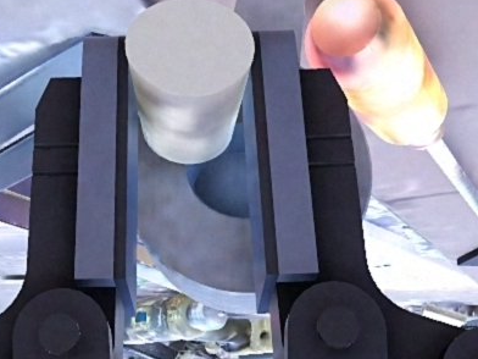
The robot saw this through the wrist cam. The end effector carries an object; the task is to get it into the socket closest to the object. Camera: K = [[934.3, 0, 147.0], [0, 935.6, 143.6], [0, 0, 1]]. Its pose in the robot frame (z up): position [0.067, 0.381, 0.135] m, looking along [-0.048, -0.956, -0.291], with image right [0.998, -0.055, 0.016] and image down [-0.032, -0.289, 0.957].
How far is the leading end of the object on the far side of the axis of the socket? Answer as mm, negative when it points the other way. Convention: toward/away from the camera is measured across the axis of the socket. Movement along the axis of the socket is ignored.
8.0
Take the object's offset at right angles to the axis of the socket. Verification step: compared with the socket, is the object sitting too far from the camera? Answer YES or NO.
YES
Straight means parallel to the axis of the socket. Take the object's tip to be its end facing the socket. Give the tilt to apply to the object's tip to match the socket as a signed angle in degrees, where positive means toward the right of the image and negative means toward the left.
+4°
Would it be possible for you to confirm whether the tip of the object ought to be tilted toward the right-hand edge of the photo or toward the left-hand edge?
It ought to be tilted toward the right-hand edge.
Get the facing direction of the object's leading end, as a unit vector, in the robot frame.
[-0.03, -1.00, -0.01]
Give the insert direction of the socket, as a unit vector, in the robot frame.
[0.05, -1.00, 0.00]
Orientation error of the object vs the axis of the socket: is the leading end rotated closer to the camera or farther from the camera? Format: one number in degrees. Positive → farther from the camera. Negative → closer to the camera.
1
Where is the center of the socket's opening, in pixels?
x=245, y=169
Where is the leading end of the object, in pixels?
x=187, y=129
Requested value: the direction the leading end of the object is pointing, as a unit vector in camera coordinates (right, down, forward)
[0.03, 0.28, 0.96]
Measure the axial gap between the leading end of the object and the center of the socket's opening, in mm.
2.6 mm
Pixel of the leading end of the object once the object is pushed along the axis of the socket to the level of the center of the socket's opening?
x=188, y=133
